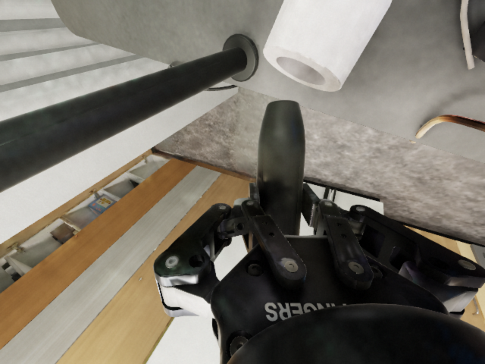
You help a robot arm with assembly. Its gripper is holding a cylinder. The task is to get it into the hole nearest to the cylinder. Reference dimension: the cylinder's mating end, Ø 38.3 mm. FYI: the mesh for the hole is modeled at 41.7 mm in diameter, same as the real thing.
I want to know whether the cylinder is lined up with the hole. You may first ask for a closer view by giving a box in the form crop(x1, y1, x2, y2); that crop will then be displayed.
crop(150, 10, 400, 260)
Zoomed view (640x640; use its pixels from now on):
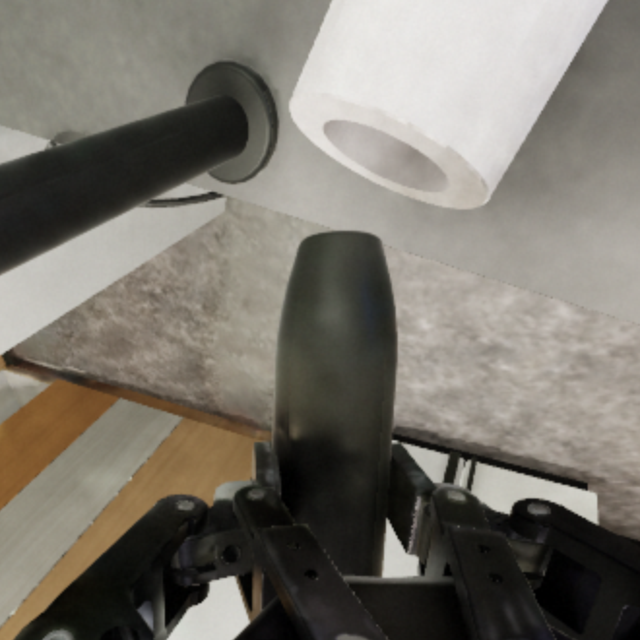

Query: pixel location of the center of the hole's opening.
[384, 158]

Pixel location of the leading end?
[340, 239]

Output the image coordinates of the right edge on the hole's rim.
[447, 189]

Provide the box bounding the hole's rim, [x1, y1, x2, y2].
[322, 119, 449, 192]

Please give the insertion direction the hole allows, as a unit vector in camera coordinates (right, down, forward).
[0.42, -0.84, -0.35]

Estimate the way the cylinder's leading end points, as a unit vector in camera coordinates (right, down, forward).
[0.01, -0.98, -0.17]

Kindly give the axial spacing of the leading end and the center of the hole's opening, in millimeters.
25 mm

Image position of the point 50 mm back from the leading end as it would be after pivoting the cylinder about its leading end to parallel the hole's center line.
[268, 380]

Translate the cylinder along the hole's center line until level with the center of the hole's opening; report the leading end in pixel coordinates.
[383, 153]

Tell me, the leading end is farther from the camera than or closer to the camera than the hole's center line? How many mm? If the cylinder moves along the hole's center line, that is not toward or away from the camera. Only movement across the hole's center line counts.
Closer, 4 mm

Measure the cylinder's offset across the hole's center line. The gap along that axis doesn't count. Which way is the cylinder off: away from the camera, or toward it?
toward

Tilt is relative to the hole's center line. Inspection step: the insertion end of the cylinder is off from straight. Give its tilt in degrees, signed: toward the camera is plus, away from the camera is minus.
-9°

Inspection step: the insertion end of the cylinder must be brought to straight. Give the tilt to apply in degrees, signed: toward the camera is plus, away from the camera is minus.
9°

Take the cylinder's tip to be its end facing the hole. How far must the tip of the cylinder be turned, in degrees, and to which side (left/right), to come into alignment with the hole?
26 degrees, right

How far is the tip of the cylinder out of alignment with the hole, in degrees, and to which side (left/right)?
26 degrees, left
